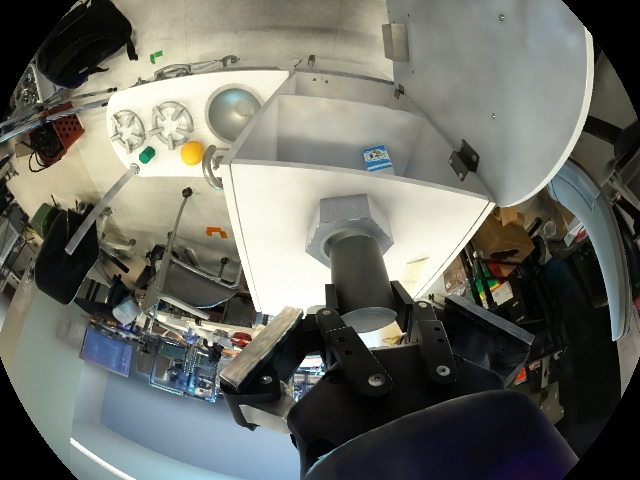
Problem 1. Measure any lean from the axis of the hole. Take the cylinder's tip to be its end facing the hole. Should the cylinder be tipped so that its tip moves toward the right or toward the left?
Its tip should move toward the right.

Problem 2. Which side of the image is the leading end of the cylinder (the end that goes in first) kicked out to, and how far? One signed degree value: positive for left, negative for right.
4°

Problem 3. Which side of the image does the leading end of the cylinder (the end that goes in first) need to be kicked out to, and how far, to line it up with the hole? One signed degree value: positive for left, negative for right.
-4°

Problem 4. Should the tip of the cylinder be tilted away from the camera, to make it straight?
No

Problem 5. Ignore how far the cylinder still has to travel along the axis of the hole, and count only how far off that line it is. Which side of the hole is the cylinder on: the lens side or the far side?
the lens side

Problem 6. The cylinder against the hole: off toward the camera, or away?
toward the camera

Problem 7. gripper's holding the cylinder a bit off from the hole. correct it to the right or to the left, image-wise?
to the left

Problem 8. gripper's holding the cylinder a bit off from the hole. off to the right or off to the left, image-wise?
to the right

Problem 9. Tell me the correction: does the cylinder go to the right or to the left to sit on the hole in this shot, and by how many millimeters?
To the left, 5 millimeters
